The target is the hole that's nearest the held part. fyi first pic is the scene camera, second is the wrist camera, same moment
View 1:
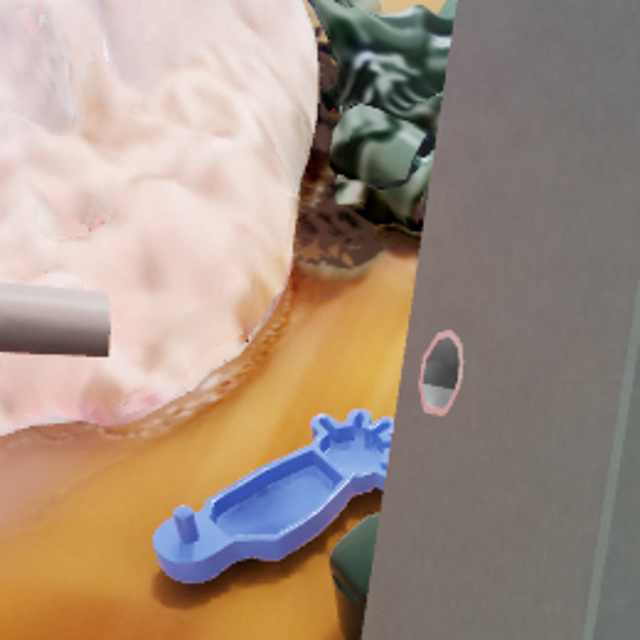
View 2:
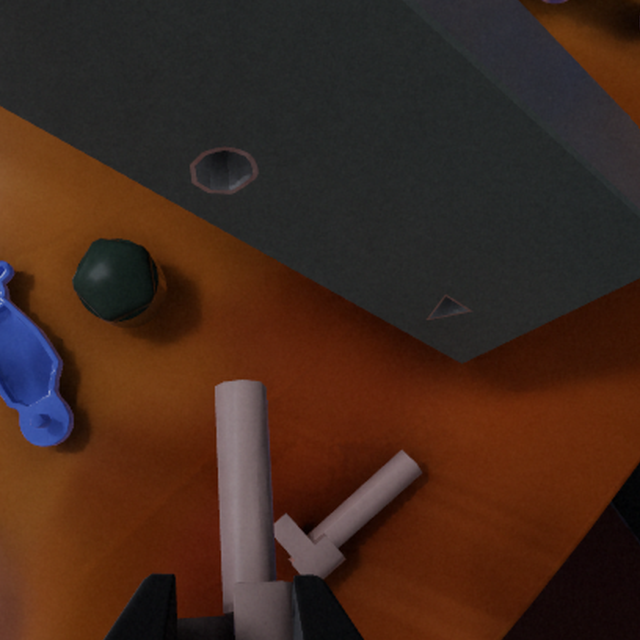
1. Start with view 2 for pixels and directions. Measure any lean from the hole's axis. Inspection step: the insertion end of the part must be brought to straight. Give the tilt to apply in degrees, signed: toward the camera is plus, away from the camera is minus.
-12°

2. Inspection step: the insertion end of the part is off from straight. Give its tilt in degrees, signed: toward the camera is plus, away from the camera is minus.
12°

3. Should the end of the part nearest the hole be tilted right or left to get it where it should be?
left

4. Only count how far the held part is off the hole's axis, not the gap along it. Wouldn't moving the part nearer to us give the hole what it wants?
Yes

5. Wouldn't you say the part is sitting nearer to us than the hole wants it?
No
